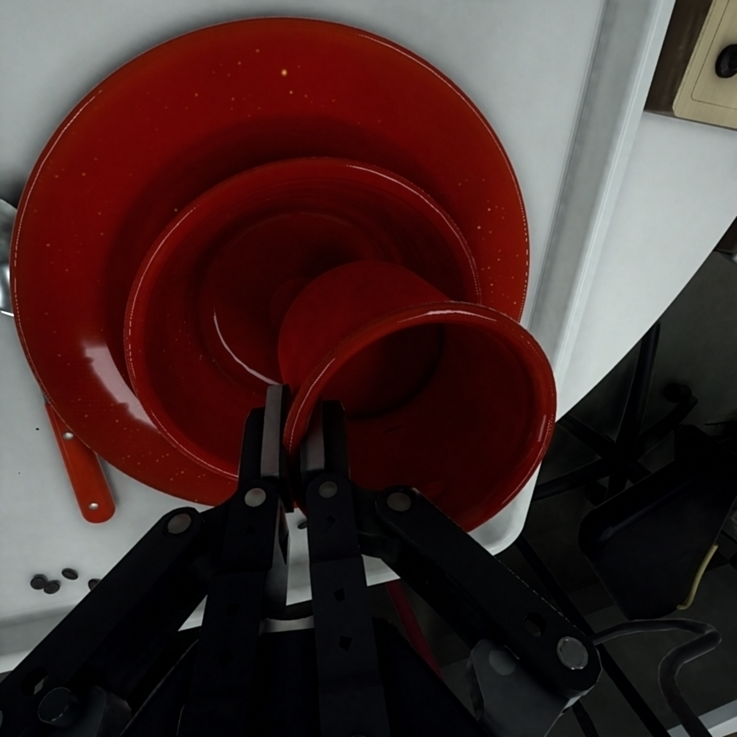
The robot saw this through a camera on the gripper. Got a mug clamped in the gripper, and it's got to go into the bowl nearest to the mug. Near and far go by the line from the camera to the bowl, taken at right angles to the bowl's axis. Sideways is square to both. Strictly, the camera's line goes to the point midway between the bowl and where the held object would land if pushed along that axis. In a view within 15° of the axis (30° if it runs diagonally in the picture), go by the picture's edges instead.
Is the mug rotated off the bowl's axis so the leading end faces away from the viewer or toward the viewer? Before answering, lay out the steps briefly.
If it were straight, the mug would be seen about 32° from end-on
It's seen about 27° from end-on
Its tail end leans 32 - 27 = 5° toward the viewer, so its leading end points away from the viewer
So: away
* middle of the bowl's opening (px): (321,350)
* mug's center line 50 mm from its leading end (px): (398,396)
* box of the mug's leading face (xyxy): [277, 259, 443, 418]
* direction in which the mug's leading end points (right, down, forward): [-0.26, -0.42, 0.87]
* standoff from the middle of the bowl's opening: 5.9 mm
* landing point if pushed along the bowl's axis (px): (360,339)
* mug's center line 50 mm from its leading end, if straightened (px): (403,404)
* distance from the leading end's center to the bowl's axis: 18.7 mm
